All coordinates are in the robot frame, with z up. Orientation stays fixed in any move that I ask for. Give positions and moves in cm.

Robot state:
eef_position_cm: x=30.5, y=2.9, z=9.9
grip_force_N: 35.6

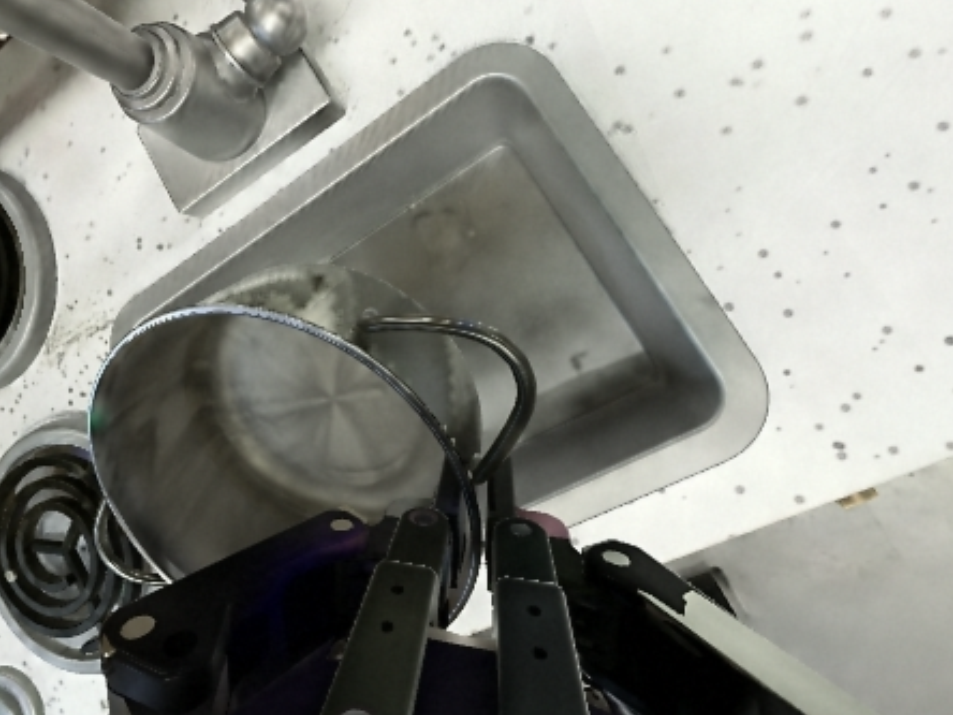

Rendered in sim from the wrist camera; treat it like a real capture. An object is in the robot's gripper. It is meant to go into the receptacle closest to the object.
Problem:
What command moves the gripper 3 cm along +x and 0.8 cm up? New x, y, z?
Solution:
x=33.5, y=2.9, z=10.7
